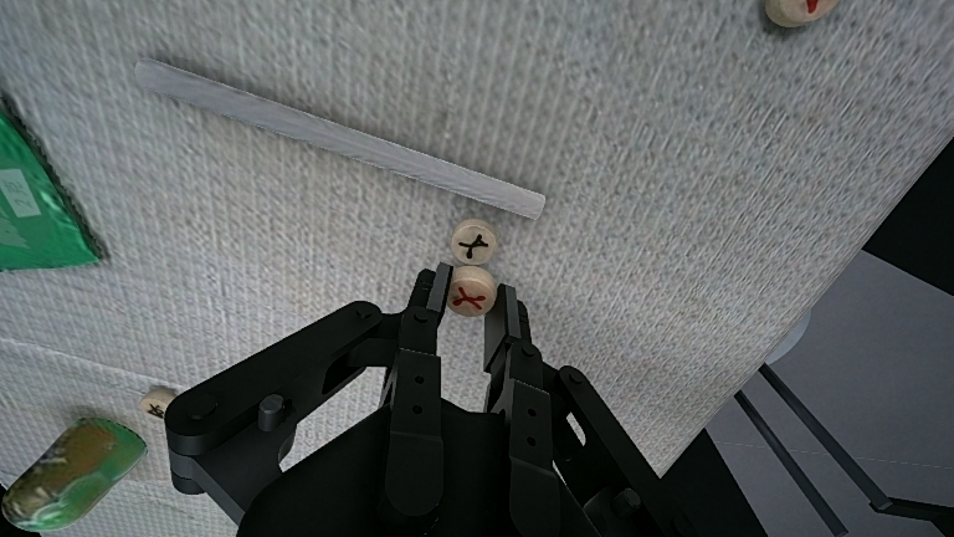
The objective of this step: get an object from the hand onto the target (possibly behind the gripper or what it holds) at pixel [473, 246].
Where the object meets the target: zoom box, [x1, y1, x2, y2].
[410, 180, 540, 310]
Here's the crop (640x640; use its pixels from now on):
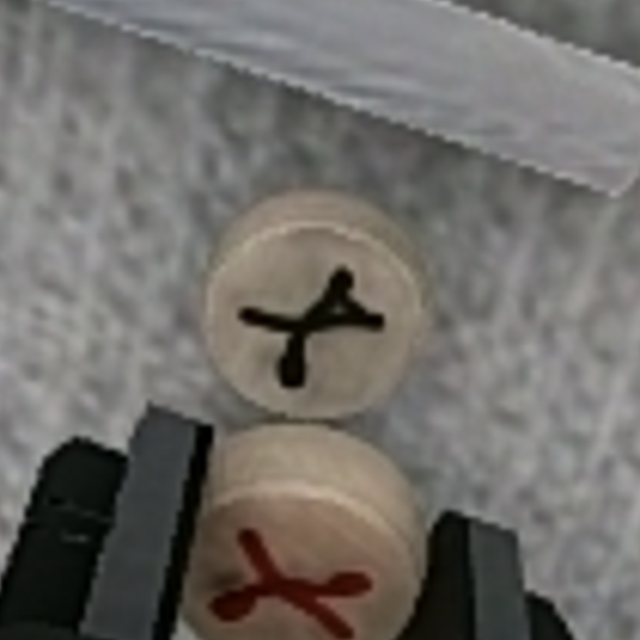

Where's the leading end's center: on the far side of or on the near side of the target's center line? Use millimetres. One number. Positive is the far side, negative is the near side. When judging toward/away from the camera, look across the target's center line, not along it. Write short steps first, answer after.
Leading end at (300, 514), target at (313, 328)
Gap along the axis ≈ 23.2 mm
Pushed straight on, it lands at (310, 398)
Its miss has a component of 70.1 px to the far side
Scale that way ≈ 8.27 px/mm
Offset = 70.1 / 8.27 = 8.5 mm
So: 8.5
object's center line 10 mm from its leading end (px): (290, 582)
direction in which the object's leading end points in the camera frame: [0.08, -0.60, 0.80]
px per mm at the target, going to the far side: 8.5
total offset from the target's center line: 8.5 mm
